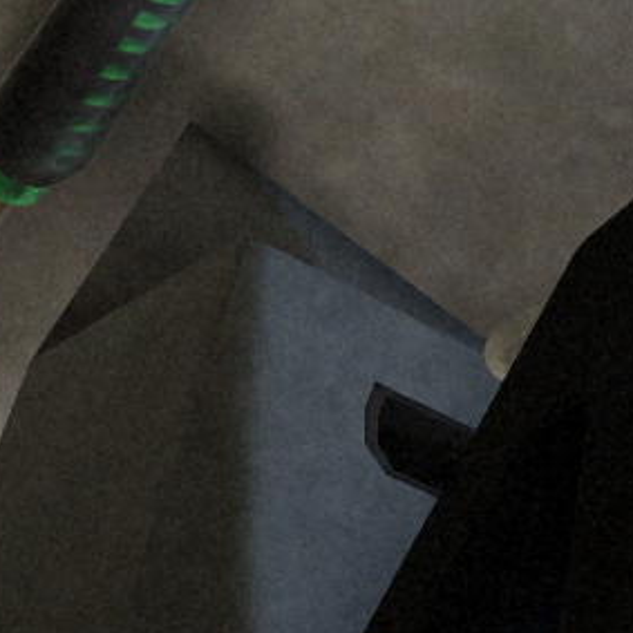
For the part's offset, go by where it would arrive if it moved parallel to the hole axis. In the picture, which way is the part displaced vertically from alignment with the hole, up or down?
Up
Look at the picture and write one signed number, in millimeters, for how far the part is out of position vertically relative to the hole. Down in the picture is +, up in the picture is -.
-3 mm
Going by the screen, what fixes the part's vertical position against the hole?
Bring it lower
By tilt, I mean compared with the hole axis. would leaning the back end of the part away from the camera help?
yes
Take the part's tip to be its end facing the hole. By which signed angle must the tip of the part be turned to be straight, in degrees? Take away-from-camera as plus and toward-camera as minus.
-4°
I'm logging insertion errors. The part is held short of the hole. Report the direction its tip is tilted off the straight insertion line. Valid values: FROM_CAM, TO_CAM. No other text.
FROM_CAM
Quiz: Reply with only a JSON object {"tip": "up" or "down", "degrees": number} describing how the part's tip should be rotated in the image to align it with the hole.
{"tip": "up", "degrees": 5}
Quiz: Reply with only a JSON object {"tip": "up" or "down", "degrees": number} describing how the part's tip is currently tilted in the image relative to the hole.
{"tip": "down", "degrees": 5}
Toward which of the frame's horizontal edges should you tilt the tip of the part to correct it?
Toward the top edge
